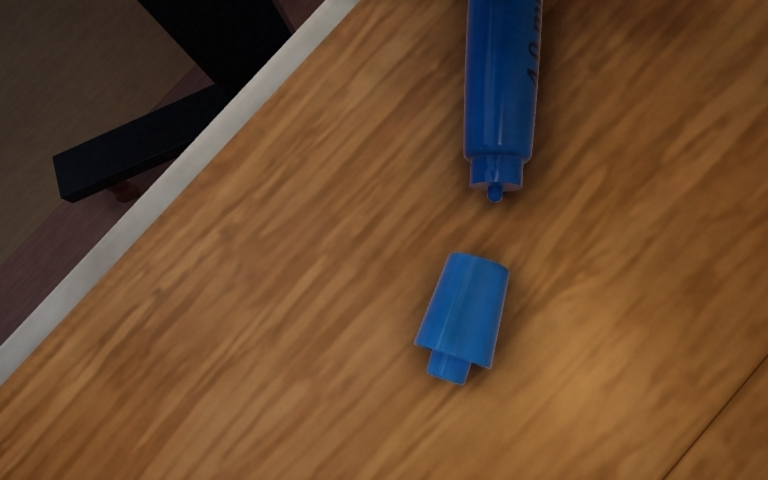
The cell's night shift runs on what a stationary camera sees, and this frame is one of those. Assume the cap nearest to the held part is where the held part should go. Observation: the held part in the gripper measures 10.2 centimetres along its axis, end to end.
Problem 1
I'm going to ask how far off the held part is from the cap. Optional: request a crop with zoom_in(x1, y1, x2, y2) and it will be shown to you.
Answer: zoom_in(310, 0, 600, 290)
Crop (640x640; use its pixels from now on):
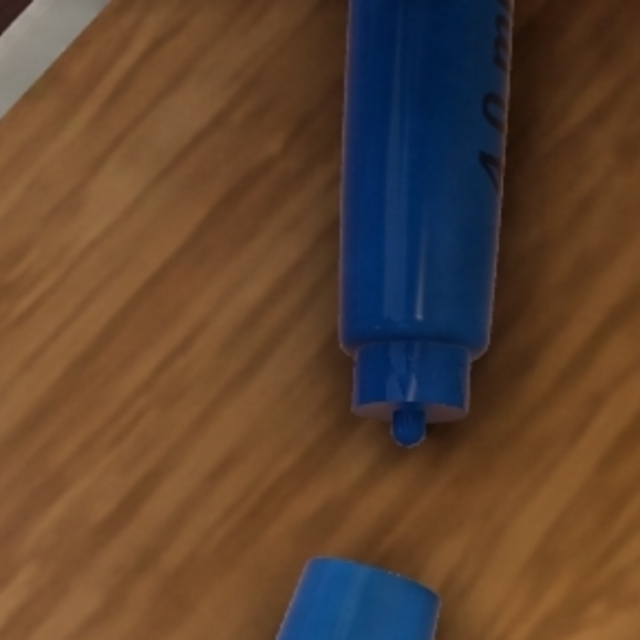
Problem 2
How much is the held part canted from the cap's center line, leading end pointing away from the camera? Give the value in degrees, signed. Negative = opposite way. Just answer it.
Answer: 7
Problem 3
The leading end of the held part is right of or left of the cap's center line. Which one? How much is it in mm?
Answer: left, 0.6 mm
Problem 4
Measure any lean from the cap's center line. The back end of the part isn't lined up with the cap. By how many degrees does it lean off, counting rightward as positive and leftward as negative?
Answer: -13°
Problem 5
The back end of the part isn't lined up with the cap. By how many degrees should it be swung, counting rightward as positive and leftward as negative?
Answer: +13°
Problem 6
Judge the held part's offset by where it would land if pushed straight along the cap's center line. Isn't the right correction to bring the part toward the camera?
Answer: Yes
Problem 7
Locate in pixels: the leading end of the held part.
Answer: (407, 446)
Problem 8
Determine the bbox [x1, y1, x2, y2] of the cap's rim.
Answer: [314, 558, 434, 600]
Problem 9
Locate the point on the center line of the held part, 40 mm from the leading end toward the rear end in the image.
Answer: (425, 89)
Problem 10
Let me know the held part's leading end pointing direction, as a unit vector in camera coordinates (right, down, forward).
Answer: [-0.07, 0.99, -0.09]
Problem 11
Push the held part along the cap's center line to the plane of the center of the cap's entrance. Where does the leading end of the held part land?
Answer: (367, 582)
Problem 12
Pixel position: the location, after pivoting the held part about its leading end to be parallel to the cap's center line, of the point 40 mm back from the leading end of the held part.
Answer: (505, 119)
